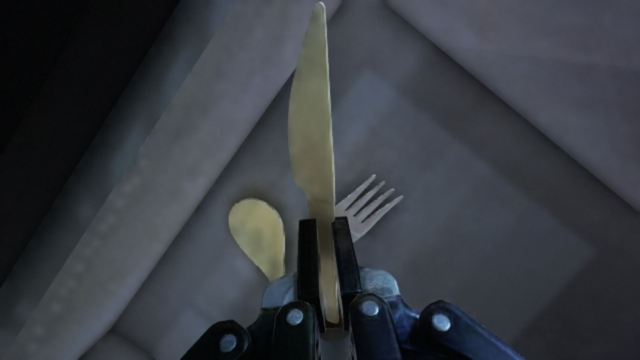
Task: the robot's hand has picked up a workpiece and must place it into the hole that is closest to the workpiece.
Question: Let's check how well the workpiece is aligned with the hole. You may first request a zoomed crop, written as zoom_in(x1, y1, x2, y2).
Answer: zoom_in(290, 260, 390, 360)
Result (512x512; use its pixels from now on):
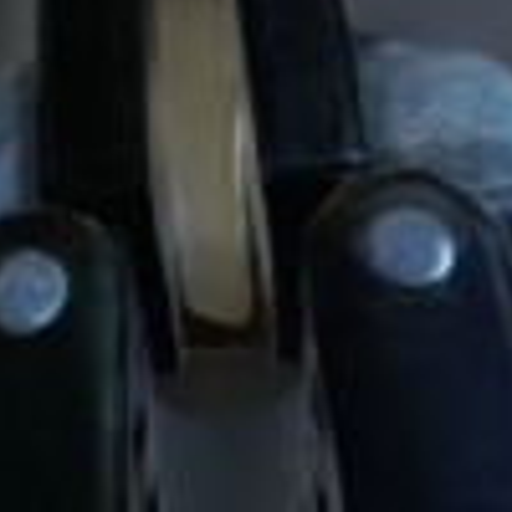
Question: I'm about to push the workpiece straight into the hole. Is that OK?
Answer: Not yet. Turn the workpiece 19° anticlockwise, as seen from its back end. Then slide it straight in.
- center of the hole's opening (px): [217, 321]
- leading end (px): [217, 310]
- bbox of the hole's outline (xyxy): [166, 295, 269, 349]
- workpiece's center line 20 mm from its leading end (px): [207, 199]
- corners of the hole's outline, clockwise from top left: [166, 297], [266, 295], [269, 346], [166, 349]
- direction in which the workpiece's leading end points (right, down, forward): [0.07, 0.81, 0.59]
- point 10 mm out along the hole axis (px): [214, 267]
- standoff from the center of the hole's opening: 2.1 mm
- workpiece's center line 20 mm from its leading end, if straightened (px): [211, 195]
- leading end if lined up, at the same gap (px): [216, 310]
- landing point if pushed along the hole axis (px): [218, 321]
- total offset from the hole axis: 0.1 mm
